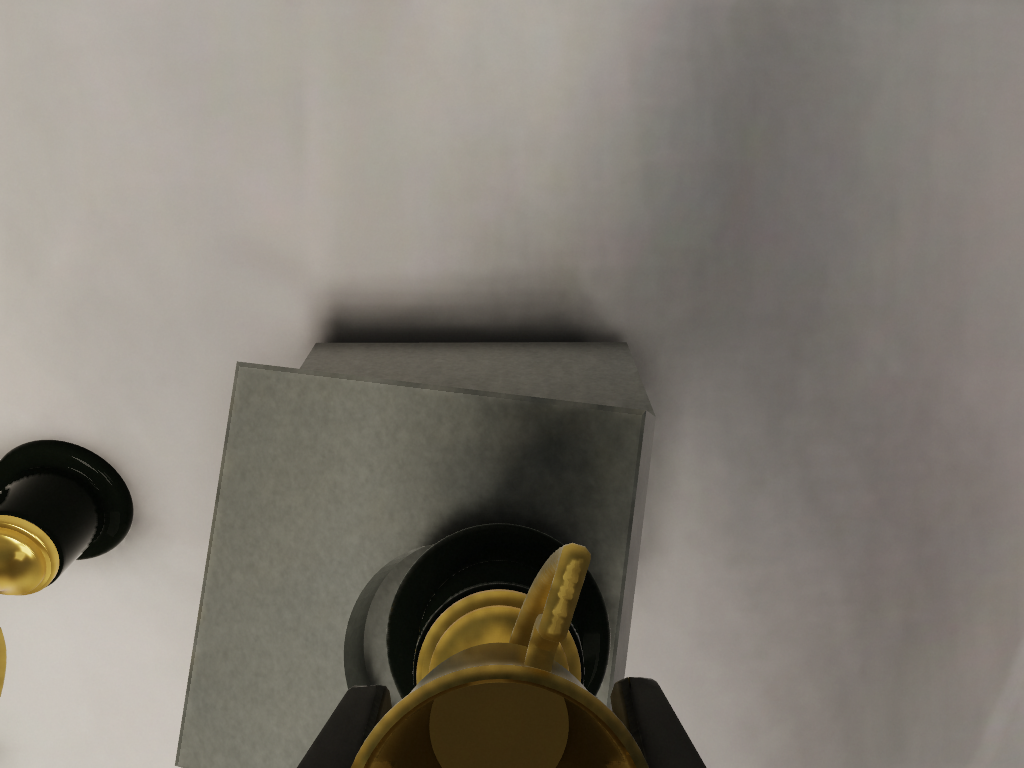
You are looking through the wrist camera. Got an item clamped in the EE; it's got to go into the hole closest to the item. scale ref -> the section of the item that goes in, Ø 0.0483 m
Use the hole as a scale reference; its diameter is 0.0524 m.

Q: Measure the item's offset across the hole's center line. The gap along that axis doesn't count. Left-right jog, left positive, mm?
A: 13.7 mm
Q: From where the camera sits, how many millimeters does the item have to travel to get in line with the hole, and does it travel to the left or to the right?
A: 13.7 mm, to the left
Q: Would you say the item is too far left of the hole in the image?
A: No
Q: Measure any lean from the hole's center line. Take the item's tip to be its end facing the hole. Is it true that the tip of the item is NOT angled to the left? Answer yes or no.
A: no
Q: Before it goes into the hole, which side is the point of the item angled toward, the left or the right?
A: It's angled toward the left.
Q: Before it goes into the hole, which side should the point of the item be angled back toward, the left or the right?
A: It should be angled back toward the right.
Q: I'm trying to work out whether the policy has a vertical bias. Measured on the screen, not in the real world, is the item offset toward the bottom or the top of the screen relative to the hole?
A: Top
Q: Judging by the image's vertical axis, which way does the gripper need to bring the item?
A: Down
